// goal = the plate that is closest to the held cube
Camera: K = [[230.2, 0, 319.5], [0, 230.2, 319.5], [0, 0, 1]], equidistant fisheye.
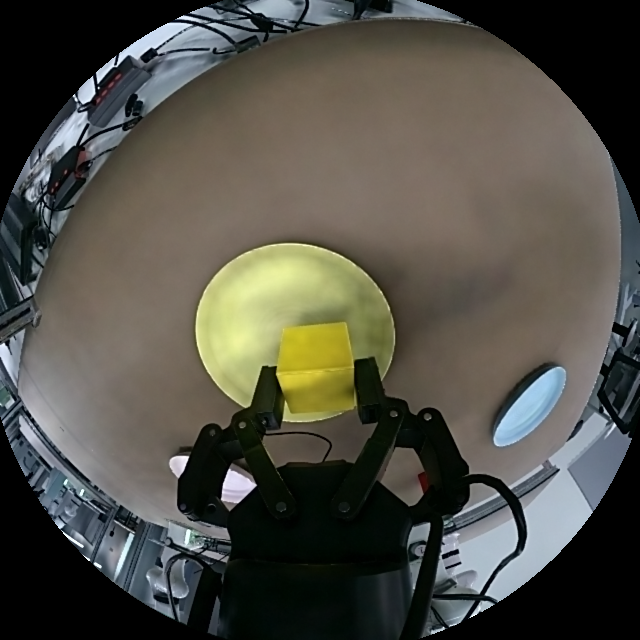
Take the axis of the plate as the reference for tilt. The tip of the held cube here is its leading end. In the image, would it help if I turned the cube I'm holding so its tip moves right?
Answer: Yes

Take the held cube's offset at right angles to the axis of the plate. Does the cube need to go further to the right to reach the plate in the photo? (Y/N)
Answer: N

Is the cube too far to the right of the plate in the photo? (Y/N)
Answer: Y

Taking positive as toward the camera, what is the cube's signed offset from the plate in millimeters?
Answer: +11.2 mm

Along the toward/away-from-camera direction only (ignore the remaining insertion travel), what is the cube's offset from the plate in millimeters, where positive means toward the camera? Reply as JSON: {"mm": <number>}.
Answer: {"mm": 11.2}

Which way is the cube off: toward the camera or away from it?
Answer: Toward the camera, 11.2 mm.

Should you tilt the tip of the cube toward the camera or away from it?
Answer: away

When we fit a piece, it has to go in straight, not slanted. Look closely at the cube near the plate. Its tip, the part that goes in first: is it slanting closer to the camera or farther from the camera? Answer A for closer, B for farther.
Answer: A
